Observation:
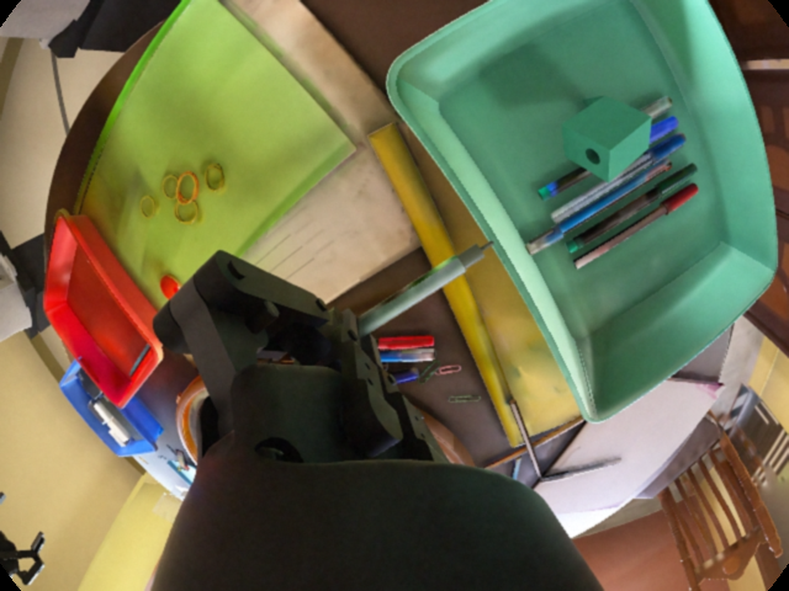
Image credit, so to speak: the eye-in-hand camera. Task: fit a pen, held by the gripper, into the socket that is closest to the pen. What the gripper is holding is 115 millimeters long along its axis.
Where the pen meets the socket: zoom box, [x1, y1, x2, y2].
[420, 100, 690, 370]
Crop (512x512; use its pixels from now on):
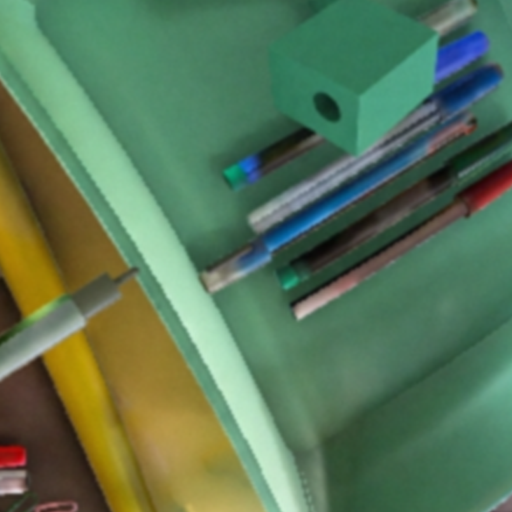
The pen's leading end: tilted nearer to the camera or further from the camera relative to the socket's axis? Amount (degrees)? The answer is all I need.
Nearer, 9°
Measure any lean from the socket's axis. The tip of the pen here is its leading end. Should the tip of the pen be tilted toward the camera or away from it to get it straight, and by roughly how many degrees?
Away from the camera, 9°
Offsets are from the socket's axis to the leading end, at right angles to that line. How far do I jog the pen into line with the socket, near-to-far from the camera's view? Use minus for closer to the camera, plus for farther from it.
+3 mm
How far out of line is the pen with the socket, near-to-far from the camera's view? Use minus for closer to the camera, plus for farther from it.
-3 mm
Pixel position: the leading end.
(139, 268)
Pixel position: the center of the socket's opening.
(326, 107)
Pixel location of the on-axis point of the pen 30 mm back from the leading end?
(38, 333)
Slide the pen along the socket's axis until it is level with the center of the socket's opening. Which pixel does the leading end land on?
(338, 111)
